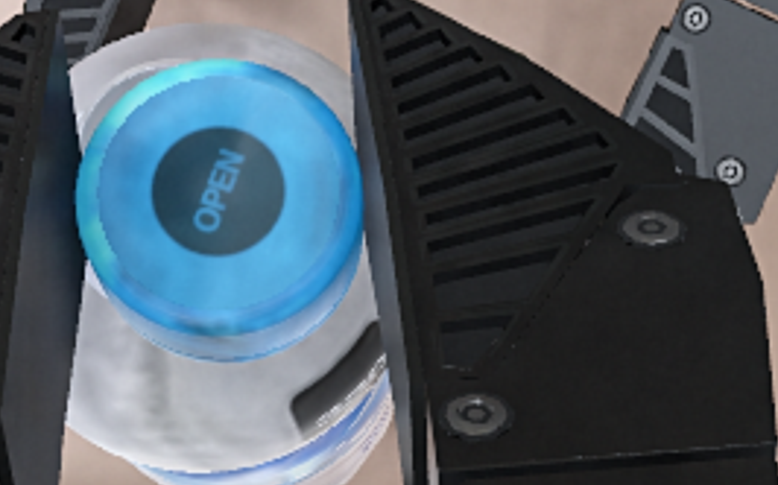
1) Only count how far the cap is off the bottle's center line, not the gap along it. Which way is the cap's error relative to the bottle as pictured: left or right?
Right
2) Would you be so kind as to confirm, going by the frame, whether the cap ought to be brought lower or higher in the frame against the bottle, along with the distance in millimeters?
Higher, 9.5 mm
